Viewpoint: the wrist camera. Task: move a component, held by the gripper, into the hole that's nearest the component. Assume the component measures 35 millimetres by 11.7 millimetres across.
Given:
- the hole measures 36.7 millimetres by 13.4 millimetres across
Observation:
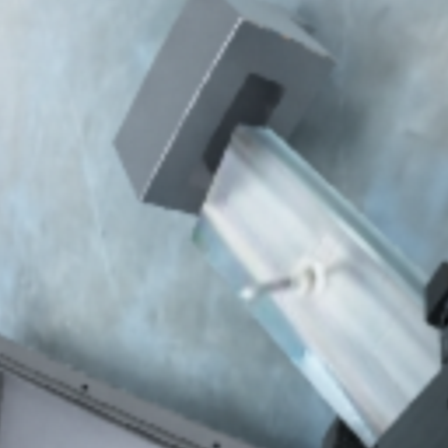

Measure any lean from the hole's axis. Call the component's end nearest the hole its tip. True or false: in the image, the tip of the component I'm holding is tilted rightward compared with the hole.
False

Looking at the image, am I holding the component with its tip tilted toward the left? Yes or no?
Yes

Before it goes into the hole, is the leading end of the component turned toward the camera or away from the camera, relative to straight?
toward

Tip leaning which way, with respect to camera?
Toward the camera.

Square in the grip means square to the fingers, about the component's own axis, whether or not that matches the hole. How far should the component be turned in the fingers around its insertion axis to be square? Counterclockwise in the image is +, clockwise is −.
-5.8°

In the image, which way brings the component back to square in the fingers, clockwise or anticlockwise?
clockwise

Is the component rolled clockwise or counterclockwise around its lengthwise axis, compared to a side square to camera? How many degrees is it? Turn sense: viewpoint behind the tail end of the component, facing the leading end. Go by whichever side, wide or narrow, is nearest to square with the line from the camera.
Counterclockwise, 31.4°

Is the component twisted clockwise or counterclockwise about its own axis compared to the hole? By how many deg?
Counterclockwise, 5.6°

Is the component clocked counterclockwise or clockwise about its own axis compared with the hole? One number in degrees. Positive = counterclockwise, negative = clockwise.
5.6
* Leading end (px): (227, 183)
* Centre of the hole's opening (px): (236, 135)
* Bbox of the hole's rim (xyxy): [186, 71, 288, 194]
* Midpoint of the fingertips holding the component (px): (414, 378)
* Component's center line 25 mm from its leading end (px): (275, 234)
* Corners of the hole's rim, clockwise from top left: (250, 71), (288, 87), (224, 194), (186, 183)
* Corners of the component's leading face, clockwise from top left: (236, 122), (271, 128), (221, 238), (187, 237)
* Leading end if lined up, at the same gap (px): (254, 161)
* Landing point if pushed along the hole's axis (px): (210, 156)
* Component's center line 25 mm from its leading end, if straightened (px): (262, 236)
